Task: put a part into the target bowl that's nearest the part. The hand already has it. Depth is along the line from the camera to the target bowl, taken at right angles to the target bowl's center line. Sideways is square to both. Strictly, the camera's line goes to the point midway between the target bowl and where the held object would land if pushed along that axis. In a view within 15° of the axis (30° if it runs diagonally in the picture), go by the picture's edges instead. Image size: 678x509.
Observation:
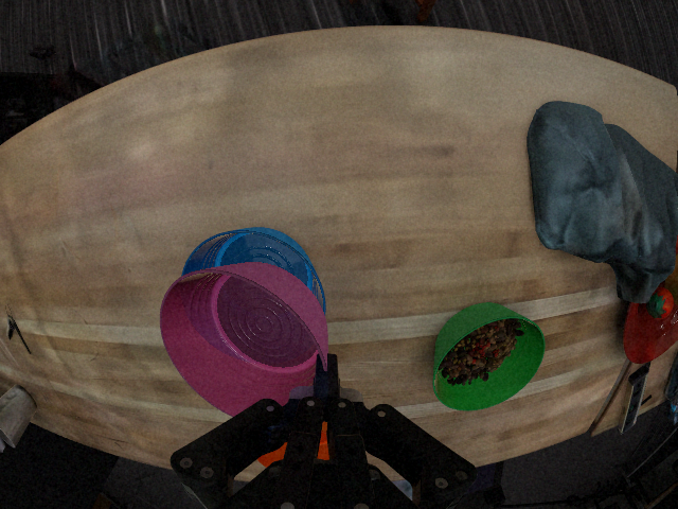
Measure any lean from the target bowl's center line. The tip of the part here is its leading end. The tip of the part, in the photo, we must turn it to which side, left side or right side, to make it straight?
left
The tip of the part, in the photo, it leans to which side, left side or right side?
right
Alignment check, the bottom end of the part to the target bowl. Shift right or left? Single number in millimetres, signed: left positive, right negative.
+16.3
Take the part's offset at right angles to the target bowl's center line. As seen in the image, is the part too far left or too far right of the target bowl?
Too far right
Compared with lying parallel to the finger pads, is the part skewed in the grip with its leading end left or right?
Right
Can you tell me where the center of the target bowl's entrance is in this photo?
(249, 304)
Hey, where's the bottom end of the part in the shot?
(266, 321)
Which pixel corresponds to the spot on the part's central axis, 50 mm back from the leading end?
(233, 362)
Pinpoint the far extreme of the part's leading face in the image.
(249, 360)
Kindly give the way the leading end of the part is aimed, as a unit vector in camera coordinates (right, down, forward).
[0.22, -0.33, 0.92]
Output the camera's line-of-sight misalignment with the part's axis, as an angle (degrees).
41°
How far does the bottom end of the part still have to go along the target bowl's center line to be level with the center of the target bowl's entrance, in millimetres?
13.9 mm
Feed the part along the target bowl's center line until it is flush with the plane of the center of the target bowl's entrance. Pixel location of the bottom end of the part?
(269, 311)
